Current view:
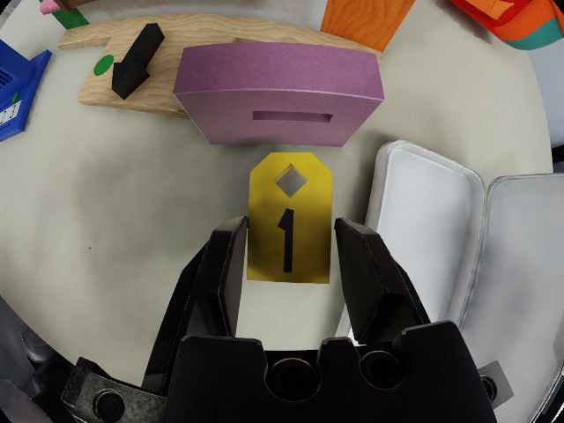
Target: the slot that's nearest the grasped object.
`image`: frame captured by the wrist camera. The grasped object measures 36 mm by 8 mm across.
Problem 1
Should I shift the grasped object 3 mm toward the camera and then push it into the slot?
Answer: Not yet. Twist the grasped object 8.9 degrees clockwise, as seen from its tail end. Then make that move, and guide it straight in.

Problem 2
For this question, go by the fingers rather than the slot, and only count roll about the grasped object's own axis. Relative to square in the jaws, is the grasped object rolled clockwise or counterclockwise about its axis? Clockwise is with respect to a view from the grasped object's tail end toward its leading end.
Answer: Counterclockwise
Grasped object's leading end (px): (291, 154)
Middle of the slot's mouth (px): (292, 116)
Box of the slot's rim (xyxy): [251, 111, 333, 122]
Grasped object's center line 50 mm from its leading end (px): (288, 265)
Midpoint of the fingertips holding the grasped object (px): (289, 226)
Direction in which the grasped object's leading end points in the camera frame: [0.03, -1.00, 0.07]
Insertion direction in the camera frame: [0.01, -1.00, 0.06]
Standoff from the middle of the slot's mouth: 18 mm
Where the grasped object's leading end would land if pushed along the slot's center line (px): (291, 118)
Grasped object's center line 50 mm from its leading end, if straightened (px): (290, 265)
